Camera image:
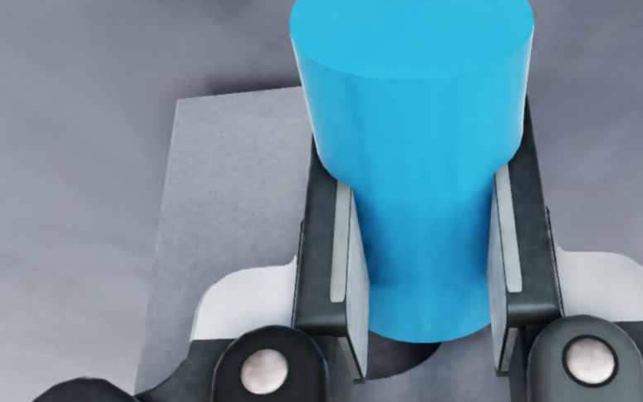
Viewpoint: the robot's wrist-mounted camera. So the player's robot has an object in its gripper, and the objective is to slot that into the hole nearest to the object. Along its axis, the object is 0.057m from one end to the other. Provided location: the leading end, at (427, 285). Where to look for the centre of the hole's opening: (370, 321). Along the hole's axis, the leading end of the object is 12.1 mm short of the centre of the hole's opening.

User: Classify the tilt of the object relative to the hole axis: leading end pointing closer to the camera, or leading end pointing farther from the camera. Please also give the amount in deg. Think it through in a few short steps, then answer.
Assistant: Leading end at (427, 285)
50 mm back along its center line: (425, 67)
If it were straight, that would be at (415, 88)
The difference has a component of 20.5 px farther from the camera
At about 5.69 px/mm, that's 20.5 / 5.69 = 3.6 mm
Its rear end leans asin(3.6 / 50) = 4° that way, so its leading end points closer to the camera
Answer: 4° closer
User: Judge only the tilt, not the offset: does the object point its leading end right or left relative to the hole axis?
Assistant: left
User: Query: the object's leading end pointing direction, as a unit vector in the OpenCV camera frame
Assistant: [0.01, 0.61, 0.79]
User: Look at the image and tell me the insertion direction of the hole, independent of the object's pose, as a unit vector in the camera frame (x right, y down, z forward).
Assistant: [0.03, 0.55, 0.84]
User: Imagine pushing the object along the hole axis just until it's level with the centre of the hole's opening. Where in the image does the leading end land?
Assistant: (429, 313)
